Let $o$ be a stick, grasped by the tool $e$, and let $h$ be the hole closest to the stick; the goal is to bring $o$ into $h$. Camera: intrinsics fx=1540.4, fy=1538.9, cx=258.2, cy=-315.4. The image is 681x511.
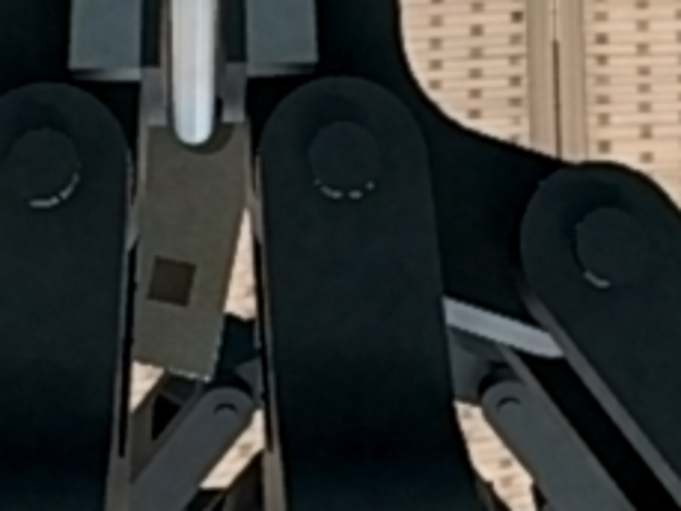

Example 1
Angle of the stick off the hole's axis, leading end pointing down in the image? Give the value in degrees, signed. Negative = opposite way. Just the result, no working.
26
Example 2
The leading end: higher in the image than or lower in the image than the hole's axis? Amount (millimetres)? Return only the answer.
1.7 mm higher
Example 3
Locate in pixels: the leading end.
(193, 126)
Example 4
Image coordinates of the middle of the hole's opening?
(204, 124)
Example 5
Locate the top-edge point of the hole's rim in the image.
(204, 93)
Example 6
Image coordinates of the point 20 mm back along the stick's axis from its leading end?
(193, 83)
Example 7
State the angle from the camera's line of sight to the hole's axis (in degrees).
8
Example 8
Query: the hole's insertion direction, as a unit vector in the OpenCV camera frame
[-0.03, 0.13, 0.99]
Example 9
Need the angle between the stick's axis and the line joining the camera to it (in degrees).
17
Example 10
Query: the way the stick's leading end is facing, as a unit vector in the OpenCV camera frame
[-0.04, 0.55, 0.83]
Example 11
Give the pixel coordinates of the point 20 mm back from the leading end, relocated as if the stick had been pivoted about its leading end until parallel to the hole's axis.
(192, 147)
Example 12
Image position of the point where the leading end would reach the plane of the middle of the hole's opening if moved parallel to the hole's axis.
(194, 114)
